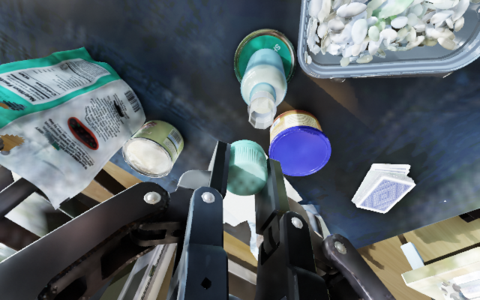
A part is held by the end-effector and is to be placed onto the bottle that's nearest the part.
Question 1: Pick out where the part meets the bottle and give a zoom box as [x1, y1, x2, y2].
[170, 90, 300, 220]
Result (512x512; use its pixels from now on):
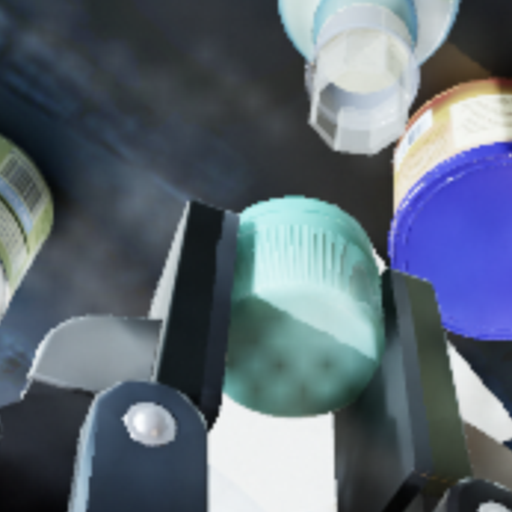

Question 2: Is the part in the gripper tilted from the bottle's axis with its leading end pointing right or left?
left

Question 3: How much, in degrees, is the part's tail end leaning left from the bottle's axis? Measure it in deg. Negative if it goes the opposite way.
-5.1

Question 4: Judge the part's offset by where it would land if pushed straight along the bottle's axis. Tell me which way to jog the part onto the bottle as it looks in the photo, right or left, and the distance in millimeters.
Right, 8 millimeters

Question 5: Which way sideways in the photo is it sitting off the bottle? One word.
left

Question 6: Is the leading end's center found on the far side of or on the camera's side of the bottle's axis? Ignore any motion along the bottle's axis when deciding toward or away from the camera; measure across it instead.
far side

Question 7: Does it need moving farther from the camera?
No.

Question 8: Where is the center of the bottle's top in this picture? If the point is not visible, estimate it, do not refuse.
[359, 110]

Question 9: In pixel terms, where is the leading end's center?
[294, 264]

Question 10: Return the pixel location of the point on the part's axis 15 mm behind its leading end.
[293, 329]

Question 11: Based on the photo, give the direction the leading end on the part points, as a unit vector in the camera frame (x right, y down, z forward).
[0.03, -0.58, 0.81]

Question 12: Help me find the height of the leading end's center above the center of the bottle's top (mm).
47

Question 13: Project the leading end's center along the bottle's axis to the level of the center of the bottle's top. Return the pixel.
[316, 121]

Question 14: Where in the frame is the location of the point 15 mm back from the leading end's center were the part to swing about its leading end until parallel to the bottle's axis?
[283, 329]

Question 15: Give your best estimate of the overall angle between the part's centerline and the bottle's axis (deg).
5.1
